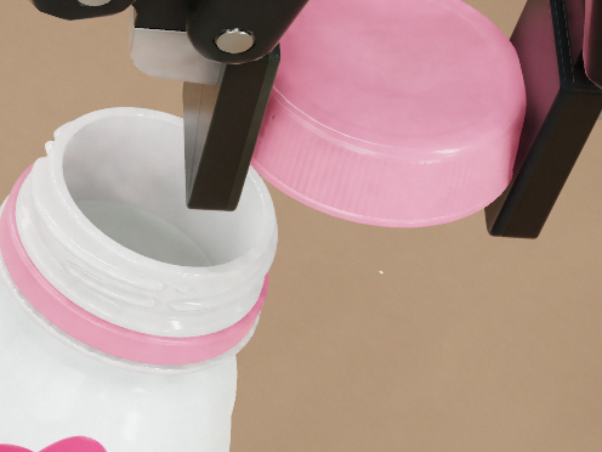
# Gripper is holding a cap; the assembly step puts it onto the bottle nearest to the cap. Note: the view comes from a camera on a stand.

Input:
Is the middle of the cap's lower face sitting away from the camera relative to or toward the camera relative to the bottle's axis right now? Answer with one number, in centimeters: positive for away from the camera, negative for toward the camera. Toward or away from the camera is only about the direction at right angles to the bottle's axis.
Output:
0.0

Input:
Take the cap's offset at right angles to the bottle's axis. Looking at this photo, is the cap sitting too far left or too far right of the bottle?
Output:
It's sitting too far right.

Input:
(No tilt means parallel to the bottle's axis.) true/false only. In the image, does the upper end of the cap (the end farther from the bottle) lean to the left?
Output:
true

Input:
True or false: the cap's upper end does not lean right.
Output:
true

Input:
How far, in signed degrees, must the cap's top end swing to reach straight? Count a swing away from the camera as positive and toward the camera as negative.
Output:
+3.5°

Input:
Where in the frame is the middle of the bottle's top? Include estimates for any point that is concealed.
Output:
[164, 188]

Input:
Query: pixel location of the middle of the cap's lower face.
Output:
[372, 125]

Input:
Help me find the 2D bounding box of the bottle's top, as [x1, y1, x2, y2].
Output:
[49, 105, 277, 276]

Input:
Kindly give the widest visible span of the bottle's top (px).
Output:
241 px

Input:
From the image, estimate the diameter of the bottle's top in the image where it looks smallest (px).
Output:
152 px

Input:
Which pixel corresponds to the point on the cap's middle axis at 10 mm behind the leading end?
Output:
[386, 69]

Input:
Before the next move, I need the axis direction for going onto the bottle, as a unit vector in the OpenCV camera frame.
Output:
[-0.33, 0.70, 0.63]

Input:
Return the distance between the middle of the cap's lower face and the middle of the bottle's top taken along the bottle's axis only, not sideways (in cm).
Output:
2.6 cm

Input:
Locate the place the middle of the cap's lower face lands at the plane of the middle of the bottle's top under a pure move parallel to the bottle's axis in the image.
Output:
[303, 256]

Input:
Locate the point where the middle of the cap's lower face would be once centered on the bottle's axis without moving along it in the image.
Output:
[226, 53]

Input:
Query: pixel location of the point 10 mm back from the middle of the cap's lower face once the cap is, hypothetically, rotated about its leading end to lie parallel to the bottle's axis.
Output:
[400, 72]

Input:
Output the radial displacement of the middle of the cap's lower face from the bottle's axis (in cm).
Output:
2.2 cm
